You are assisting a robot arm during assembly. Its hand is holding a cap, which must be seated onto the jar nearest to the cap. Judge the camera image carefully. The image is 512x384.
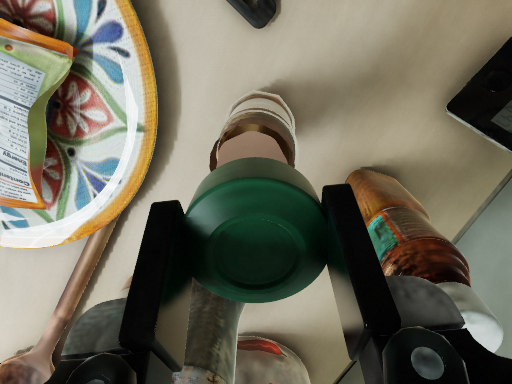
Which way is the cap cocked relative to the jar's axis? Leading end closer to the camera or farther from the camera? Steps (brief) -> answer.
Leading end at (255, 217)
10 mm back along its center line: (255, 235)
If it were straight, that would be at (253, 232)
The difference has a component of 2.4 px farther from the camera
At about 3.07 px/mm, that's 2.4 / 3.07 = 0.8 mm
Its rear end leans asin(0.8 / 10) = 5° that way, so its leading end points closer to the camera
Answer: closer
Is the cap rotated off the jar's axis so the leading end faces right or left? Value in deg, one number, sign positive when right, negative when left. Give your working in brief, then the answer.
Leading end at (255, 217)
10 mm back along its center line: (255, 235)
If it were straight, that would be at (253, 232)
The difference has a component of 2.3 px right
At about 3.52 px/mm, that's 2.3 / 3.52 = 0.7 mm
Its rear end leans asin(0.7 / 10) = 4° that way, so its leading end points left
Answer: -4
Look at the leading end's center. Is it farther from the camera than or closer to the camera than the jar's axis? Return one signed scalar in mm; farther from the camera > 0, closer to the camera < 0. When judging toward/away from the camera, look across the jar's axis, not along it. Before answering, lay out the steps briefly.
Leading end at (255, 217), jar at (250, 167)
Gap along the axis ≈ 35.7 mm
Pushed straight on, it lands at (259, 178)
Its miss has a component of 9.7 px farther from the camera
Scale that way ≈ 2.28 px/mm
Offset = 9.7 / 2.28 = 4.3 mm
Answer: 4.3
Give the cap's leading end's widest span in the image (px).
129 px
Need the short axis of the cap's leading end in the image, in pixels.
110 px
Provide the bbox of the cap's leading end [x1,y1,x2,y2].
[190, 156, 320, 267]
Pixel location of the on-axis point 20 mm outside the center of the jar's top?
(247, 184)
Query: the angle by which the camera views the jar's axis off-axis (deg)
18 deg
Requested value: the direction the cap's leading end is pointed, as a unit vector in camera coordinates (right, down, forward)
[0.00, -0.46, 0.89]
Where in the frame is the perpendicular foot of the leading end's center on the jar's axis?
(243, 202)
